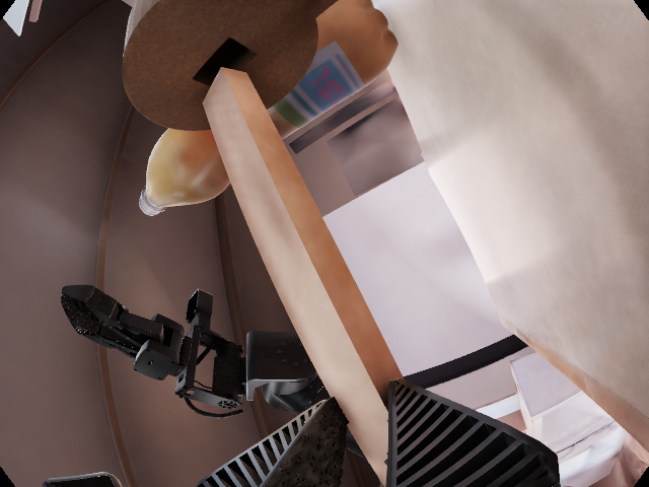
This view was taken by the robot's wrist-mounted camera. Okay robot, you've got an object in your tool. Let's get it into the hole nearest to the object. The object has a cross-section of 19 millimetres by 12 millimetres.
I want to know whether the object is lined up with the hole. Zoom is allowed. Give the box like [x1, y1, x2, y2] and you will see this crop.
[130, 0, 400, 270]
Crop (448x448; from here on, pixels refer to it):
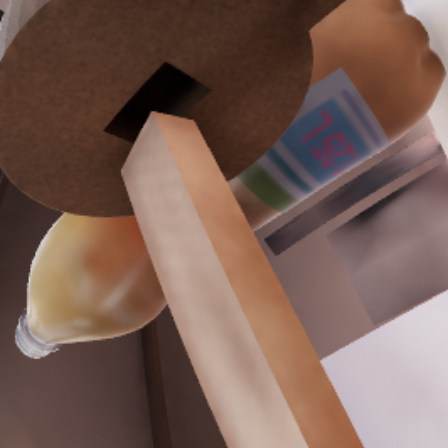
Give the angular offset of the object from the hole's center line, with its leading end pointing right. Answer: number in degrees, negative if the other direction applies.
-3
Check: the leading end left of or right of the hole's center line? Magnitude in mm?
3.0 mm left
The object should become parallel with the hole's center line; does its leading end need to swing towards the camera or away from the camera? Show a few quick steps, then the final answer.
Leading end at [156, 145]
50 mm back along its center line: [223, 300]
If it were straight, that would be at [214, 308]
The difference has a component of 3.9 px towards the camera
At about 2.18 px/mm, that's 3.9 / 2.18 = 1.8 mm
Its rear end leans asin(1.8 / 50) = 2° that way, so its leading end points away from the camera
Answer: Towards
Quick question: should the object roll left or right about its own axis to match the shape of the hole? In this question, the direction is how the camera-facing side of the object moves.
Right
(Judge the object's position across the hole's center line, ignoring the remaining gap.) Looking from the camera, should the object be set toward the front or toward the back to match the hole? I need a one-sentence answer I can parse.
It should be set toward the front.
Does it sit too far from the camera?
Yes.
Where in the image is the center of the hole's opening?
[157, 109]
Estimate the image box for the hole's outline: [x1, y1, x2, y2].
[102, 61, 212, 150]
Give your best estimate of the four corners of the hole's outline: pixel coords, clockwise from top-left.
[165, 61], [212, 90], [150, 150], [102, 131]
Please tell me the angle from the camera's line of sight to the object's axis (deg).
41
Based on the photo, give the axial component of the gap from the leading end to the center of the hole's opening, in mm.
1.9
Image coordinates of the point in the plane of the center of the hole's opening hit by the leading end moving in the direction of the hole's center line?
[154, 140]
